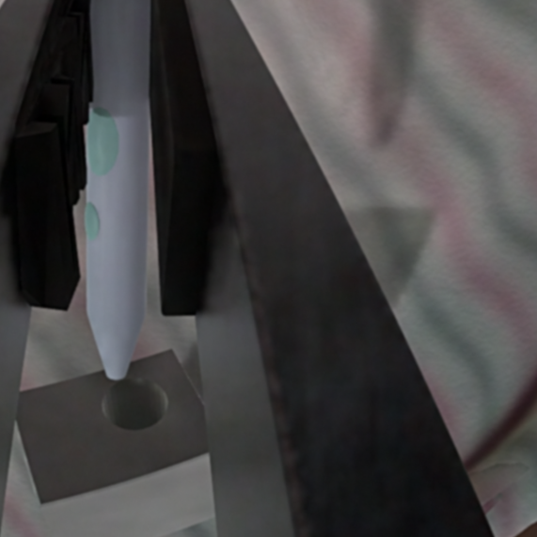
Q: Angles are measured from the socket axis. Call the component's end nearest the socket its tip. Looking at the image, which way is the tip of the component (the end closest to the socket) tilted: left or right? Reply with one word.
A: left
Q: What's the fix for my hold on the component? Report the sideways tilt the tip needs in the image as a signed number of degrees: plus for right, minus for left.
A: 6°
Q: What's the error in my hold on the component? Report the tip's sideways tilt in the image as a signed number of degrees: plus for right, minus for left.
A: -6°
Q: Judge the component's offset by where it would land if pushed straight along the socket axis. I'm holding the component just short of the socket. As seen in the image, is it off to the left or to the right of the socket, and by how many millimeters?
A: To the left, 2 mm
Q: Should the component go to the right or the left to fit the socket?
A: It should go to the right.
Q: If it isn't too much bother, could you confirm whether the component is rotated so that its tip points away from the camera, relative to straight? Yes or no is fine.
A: No
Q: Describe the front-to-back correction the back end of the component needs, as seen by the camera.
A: Leaning toward the camera
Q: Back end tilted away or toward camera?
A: away
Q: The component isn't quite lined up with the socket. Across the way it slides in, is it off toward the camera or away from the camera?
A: toward
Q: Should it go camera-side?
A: No.
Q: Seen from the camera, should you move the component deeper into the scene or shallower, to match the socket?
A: Deeper
